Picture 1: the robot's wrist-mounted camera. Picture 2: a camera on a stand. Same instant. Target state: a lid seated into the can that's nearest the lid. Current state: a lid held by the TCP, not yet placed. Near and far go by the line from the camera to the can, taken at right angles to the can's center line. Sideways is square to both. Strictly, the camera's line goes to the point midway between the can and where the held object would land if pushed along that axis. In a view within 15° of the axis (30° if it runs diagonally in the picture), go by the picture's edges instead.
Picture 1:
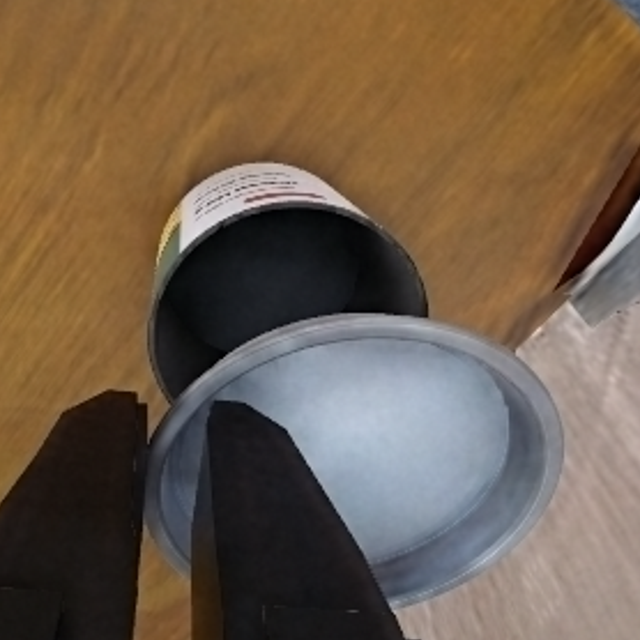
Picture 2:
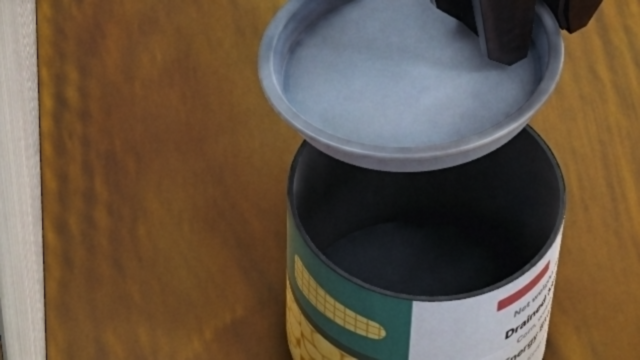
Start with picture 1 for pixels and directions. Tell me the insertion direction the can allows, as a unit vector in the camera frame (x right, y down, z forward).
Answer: [-0.02, -0.36, 0.93]

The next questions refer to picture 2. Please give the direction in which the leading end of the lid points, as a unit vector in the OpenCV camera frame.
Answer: [0.07, 0.71, 0.70]

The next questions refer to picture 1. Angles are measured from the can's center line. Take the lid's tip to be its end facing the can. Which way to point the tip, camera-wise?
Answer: Away from the camera.

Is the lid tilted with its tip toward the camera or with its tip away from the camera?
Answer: It's tilted 7° with its tip toward the camera.

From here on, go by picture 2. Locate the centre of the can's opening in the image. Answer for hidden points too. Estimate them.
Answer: [426, 190]

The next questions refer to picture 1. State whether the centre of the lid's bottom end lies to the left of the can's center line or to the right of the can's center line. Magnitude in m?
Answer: 0.000 m

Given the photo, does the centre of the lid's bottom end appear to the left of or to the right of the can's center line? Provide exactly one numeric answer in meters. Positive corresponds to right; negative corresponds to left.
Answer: 0.000

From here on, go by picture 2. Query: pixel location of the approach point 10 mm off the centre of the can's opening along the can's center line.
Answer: [428, 162]

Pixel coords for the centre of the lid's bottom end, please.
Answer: [411, 79]

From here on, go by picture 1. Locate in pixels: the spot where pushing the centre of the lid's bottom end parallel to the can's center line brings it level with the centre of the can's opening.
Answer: [297, 358]

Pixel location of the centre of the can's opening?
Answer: [288, 339]

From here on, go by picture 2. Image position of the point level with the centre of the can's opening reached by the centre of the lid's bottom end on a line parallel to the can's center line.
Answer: [404, 183]

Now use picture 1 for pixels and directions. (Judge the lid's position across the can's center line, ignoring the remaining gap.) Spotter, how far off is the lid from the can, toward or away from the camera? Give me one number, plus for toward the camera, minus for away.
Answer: -5 mm

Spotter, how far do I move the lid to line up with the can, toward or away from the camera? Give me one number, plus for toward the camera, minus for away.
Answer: +5 mm

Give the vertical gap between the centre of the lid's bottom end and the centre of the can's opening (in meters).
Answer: 0.036

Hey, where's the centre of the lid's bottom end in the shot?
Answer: [335, 457]

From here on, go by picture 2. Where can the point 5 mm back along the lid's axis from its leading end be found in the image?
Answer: [410, 62]

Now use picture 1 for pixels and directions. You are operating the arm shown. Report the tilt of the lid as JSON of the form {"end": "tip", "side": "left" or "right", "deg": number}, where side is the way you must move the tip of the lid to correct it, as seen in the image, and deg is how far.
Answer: {"end": "tip", "side": "left", "deg": 3}

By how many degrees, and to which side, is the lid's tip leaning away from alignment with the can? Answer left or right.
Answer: 3 degrees, right

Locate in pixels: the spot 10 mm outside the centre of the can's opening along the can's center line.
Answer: [296, 360]

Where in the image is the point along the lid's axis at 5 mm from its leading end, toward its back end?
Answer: [343, 479]

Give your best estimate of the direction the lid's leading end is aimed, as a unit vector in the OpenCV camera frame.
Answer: [-0.02, -0.48, 0.88]
